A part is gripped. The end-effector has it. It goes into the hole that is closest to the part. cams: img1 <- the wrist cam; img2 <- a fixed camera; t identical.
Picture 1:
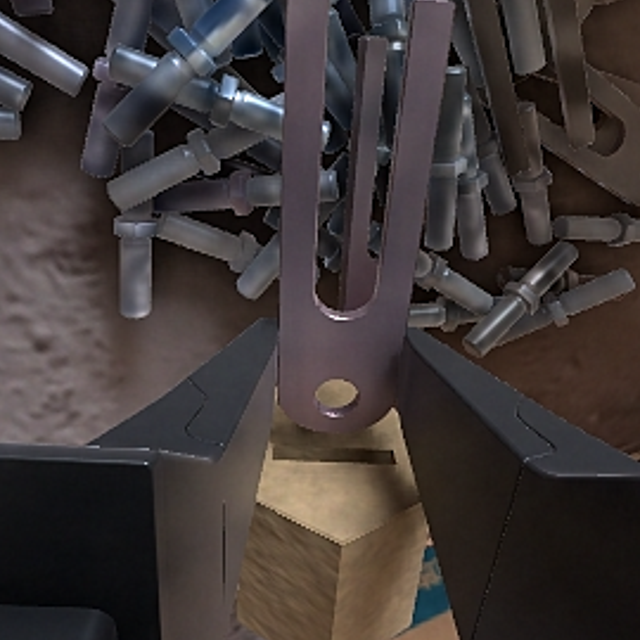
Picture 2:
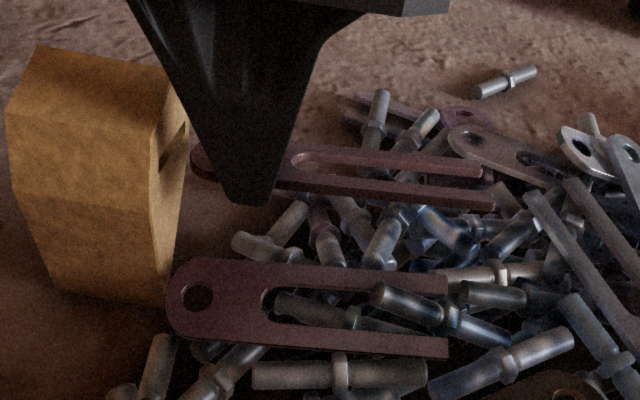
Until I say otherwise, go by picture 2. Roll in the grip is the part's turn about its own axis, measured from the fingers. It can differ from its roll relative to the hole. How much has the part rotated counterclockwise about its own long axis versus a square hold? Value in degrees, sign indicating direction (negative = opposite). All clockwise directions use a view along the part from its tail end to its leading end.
0
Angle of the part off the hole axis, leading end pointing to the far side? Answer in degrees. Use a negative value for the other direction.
1
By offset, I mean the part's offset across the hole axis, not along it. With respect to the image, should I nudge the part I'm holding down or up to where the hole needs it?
up
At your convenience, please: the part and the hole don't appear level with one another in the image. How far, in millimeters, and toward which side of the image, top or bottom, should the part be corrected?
Toward the top, 1 mm
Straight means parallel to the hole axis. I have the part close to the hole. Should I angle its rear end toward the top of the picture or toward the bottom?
Bottom
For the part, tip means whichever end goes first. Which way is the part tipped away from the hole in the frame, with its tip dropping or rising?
dropping
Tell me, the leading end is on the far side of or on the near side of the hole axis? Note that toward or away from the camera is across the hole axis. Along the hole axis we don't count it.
far side
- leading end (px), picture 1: (333, 429)
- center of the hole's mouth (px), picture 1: (333, 454)
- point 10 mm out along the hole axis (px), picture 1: (337, 417)
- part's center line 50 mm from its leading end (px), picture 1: (351, 219)
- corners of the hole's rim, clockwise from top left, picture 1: (272, 445), (393, 450), (396, 464), (271, 460)
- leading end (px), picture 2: (191, 153)
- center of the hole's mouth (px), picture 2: (172, 145)
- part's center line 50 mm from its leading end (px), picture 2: (360, 171)
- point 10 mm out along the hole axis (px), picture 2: (206, 151)
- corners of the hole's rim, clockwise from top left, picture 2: (185, 119), (184, 133), (158, 174), (158, 159)
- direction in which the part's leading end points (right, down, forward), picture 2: [-0.99, -0.10, 0.00]
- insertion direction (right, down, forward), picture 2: [-0.98, -0.17, -0.02]
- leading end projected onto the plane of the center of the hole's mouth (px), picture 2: (172, 150)
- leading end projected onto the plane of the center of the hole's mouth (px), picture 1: (331, 448)
